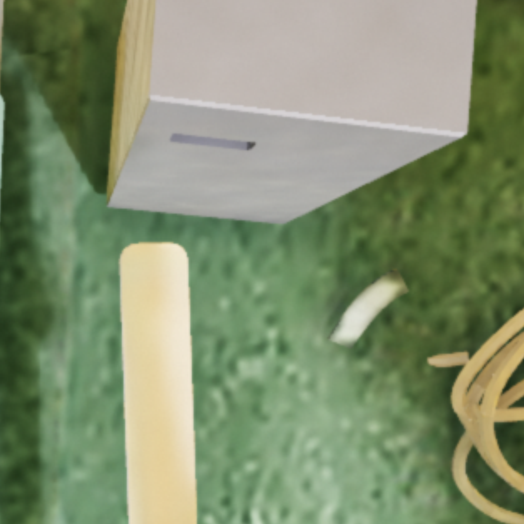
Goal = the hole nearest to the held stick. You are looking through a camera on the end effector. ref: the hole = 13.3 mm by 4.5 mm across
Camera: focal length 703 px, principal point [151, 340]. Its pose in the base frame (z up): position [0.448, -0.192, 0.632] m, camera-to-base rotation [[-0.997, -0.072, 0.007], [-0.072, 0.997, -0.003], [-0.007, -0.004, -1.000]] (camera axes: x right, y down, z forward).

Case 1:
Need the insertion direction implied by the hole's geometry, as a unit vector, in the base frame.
[0.00, -1.00, 0.00]
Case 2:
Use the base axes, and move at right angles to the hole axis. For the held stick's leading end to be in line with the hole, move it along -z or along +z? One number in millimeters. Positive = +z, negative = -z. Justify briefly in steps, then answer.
Move right ≈ 8.2 mm, along [-1.00, 0.00, 0.02]
Move to the far side ≈ -2.3 mm, along [-0.02, 0.00, -1.00]
z: 8.2 × 0.02 + -2.3 × -1.0 = 2.5 mm
Answer: 2.5
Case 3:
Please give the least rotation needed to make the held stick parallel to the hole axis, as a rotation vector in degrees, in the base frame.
[0, 0, -6]
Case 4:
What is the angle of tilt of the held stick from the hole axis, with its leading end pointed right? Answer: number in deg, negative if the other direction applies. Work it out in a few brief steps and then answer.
Leading end at [153, 243]
30 mm back along its center line: [159, 432]
If it were straight, that would be at [139, 431]
The difference has a component of 20.0 px right
At about 6.28 px/mm, that's 20.0 / 6.28 = 3.2 mm
Its rear end leans asin(3.2 / 30) = 6° that way, so its leading end points left
Answer: -6
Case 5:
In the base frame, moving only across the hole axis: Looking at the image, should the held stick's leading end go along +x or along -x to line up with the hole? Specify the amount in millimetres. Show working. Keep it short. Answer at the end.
Move right ≈ 8.2 mm, along [-1.00, 0.00, 0.02]
Move to the far side ≈ -2.3 mm, along [-0.02, 0.00, -1.00]
x: 8.2 × -1.0 + -2.3 × -0.02 = -8.2 mm
Answer: 8.2 mm -x
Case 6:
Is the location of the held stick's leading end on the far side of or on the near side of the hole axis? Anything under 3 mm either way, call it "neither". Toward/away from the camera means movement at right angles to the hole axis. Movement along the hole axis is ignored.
neither
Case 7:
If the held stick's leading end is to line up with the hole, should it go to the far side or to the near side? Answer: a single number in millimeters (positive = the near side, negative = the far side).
2.3
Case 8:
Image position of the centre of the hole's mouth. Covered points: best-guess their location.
[212, 142]
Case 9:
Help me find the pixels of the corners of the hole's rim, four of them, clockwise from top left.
[172, 133], [257, 142], [249, 150], [168, 141]
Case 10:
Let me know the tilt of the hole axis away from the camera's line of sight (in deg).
74
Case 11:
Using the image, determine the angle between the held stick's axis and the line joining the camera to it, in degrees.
82
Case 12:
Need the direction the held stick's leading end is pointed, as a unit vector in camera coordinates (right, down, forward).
[-0.03, -1.00, 0.00]
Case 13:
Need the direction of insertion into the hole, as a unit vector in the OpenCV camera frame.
[0.07, -1.00, 0.00]
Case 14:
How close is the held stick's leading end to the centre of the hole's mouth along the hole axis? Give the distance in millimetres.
16.1 mm
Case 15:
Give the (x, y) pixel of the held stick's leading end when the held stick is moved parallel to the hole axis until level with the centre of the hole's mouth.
[160, 142]
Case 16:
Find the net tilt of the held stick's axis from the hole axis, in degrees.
6
